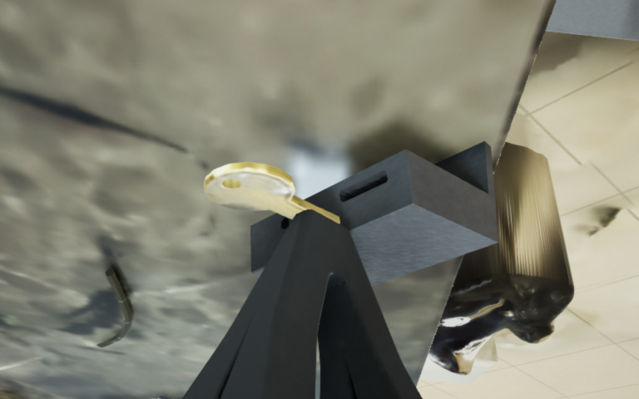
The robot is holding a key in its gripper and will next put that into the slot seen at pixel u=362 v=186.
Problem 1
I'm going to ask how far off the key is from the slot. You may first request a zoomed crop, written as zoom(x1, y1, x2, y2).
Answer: zoom(160, 70, 450, 360)
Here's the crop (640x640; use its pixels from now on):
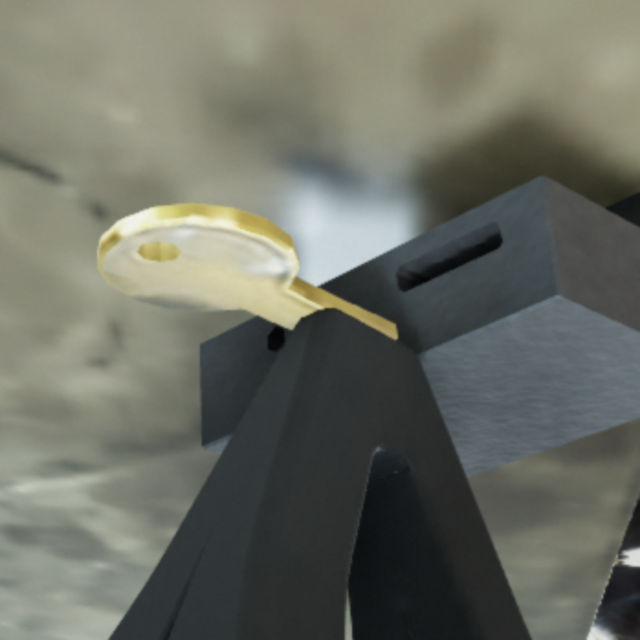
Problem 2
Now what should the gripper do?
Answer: Tilt the key's back end 3° toward the bottom of the picture, pivoting on its leading end. Shift the key 1.13 cm toward the top of the picture. Then guide it straight in.
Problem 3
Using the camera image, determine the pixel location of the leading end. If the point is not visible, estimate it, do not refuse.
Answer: (377, 341)
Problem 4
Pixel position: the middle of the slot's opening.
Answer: (447, 257)
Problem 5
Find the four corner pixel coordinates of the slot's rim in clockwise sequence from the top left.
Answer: (395, 268), (499, 218), (503, 246), (397, 295)
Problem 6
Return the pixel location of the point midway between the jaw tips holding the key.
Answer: (359, 329)
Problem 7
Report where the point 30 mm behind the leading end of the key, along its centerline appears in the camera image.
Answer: (159, 244)
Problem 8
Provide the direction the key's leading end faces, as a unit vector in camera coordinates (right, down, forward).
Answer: [0.69, 0.33, 0.65]
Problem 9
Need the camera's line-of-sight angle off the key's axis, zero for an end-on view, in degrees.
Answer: 48°
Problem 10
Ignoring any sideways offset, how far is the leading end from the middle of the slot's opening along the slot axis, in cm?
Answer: 0.51 cm
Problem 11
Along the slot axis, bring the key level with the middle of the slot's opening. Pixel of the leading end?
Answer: (409, 353)
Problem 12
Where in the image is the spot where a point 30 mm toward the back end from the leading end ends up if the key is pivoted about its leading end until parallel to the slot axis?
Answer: (157, 261)
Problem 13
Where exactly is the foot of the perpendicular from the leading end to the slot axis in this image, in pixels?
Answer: (416, 243)
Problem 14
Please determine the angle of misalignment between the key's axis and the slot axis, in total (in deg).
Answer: 3°
